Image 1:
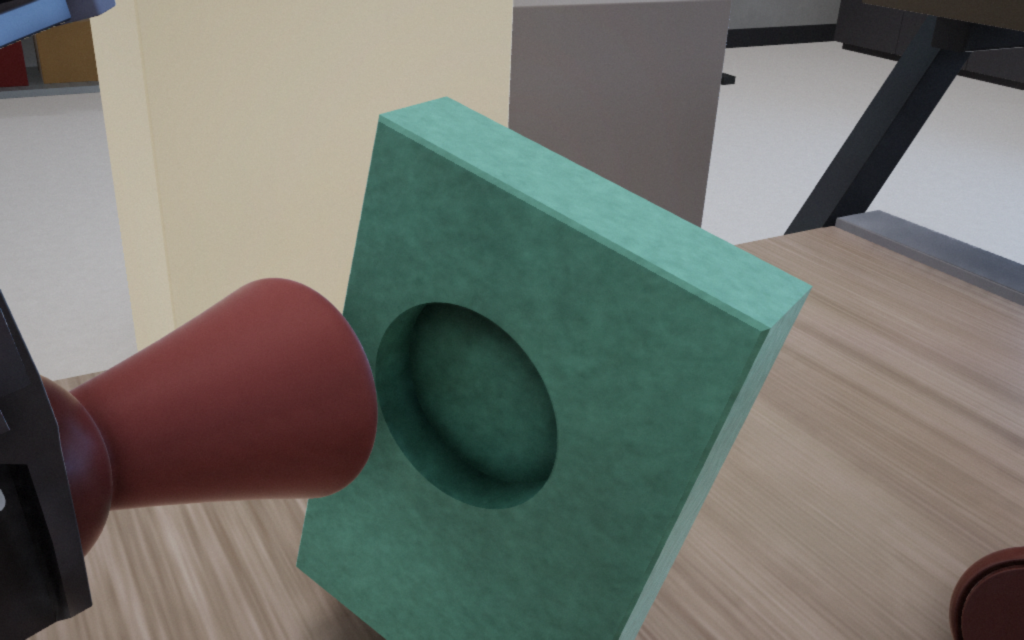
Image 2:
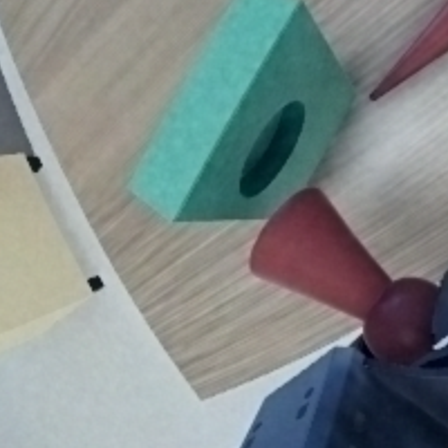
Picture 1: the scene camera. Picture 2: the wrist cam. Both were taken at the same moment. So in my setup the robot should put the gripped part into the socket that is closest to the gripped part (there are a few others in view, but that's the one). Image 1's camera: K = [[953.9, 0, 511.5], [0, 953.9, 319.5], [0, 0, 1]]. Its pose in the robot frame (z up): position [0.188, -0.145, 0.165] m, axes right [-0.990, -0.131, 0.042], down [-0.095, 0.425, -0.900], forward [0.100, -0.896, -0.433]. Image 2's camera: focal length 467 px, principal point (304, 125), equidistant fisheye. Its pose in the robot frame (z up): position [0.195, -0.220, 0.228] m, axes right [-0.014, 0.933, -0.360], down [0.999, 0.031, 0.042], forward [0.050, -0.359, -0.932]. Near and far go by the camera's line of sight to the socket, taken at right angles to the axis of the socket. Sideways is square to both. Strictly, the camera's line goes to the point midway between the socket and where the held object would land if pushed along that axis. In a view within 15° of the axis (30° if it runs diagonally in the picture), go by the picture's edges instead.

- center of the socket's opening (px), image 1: (461, 408)
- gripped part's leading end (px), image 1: (299, 385)
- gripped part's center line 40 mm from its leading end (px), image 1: (88, 461)
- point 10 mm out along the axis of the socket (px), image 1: (426, 432)
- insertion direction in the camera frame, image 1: [0.55, -0.34, 0.76]
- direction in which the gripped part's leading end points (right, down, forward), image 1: [0.55, -0.21, 0.81]
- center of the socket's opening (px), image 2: (274, 150)
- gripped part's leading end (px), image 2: (283, 229)
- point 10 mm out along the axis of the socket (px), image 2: (297, 164)
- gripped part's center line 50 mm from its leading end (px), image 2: (400, 313)
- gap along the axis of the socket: 17.7 mm
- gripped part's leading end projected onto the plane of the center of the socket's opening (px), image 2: (244, 203)
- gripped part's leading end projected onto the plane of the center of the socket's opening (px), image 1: (367, 348)
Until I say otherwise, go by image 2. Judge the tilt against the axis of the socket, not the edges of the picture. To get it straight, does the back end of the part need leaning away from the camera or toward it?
Away from the camera
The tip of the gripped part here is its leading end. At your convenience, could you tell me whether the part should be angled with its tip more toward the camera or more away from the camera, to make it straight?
Toward
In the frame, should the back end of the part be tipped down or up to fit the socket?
up
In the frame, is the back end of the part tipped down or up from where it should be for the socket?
down
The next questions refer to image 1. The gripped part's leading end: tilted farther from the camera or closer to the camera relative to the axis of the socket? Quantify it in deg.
farther, 5 degrees
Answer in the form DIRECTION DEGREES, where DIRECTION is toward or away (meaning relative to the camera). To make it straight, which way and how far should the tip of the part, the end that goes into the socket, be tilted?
toward 5
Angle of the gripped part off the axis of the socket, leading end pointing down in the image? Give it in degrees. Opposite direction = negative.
7
